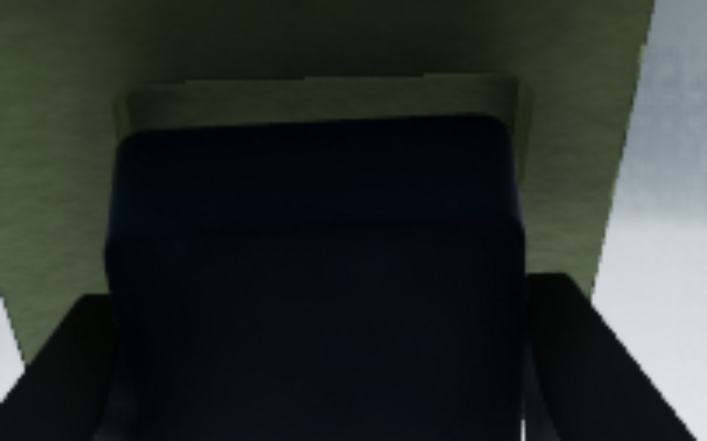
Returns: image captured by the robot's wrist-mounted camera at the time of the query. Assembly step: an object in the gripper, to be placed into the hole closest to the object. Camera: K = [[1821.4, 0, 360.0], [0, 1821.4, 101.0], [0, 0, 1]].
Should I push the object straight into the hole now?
No. Swing the object's rear end 13 degrees away from the viewer, pivoting on its leading end. Roll it 2 degrees clockwise, as seen from its rear end. Then slide it straight in.

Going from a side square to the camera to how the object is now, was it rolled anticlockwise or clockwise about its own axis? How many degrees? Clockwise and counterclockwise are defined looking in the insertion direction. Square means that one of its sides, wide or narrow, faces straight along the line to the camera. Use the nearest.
anticlockwise, 3 degrees
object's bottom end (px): (323, 257)
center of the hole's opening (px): (325, 194)
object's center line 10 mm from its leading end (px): (324, 348)
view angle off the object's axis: 46 degrees
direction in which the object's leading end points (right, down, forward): [-0.02, -0.66, 0.75]
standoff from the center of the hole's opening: 6.1 mm
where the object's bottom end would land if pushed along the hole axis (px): (321, 196)
